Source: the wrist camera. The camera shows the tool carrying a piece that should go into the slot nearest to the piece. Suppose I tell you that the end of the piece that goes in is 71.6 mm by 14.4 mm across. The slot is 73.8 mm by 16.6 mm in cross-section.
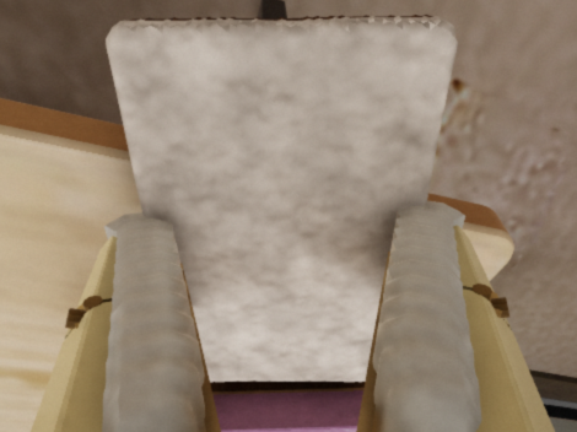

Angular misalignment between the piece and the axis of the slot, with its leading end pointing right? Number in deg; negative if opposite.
-1
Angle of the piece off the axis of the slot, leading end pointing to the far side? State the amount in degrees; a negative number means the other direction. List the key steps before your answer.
Leading end at (284, 370)
50 mm back along its center line: (283, 247)
If it were straight, that would be at (282, 272)
The difference has a component of 28.4 px to the far side
At about 2.67 px/mm, that's 28.4 / 2.67 = 10.6 mm
Its tail end leans asin(10.6 / 50) = 12° that way, so its leading end points to the near side
=> -12
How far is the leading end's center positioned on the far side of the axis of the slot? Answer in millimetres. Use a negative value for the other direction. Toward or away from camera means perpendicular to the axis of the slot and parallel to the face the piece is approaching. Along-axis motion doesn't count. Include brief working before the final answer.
Leading end at (284, 370), slot at (268, 368)
Gap along the axis ≈ 4.7 mm
Pushed straight in, it lands at (285, 376)
Its miss has a component of 8.8 px to the near side
Scale that way ≈ 2.57 px/mm
Offset = 8.8 / 2.57 = 3.4 mm
=> -3.4
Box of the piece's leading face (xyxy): [182, 354, 389, 386]
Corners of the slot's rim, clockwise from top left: (170, 351), (367, 345), (376, 387), (162, 394)
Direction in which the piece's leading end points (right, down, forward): [0.02, 0.84, 0.54]
